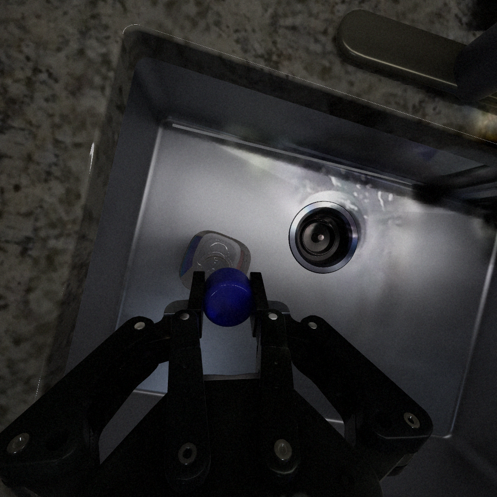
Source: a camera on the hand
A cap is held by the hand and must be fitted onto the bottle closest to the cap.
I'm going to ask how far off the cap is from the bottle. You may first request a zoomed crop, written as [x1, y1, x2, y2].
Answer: [190, 240, 290, 340]
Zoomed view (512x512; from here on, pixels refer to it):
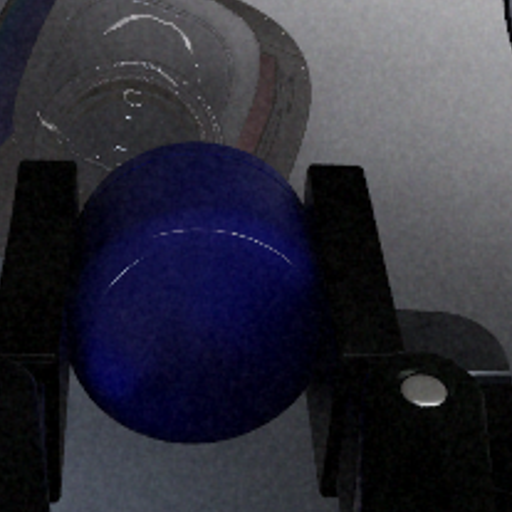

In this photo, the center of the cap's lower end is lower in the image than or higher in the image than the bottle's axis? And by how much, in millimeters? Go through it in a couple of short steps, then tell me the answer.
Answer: Leading end at (193, 252), bottle at (126, 170)
Gap along the axis ≈ 30.6 mm
Pushed straight on, it lands at (186, 211)
Its miss has a component of 41.9 px toward the bottom of the picture
Scale that way ≈ 6.45 px/mm
Offset = 41.9 / 6.45 = 6.5 mm
Answer: Lower, 6.5 mm

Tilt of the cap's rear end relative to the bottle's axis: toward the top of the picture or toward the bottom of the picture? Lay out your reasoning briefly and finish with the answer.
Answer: Leading end at (193, 252)
20 mm back along its center line: (199, 331)
If it were straight, that would be at (199, 287)
The difference has a component of 45.1 px toward the bottom of the picture
At about 8.63 px/mm, that's 45.1 / 8.63 = 5.2 mm
Its rear end leans asin(5.2 / 20) = 15° that way, so its leading end points toward the top of the picture
Answer: Down

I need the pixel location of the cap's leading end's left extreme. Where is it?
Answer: (71, 254)

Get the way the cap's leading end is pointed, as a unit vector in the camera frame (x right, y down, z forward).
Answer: [-0.11, -0.30, 0.95]

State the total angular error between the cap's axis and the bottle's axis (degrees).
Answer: 15°
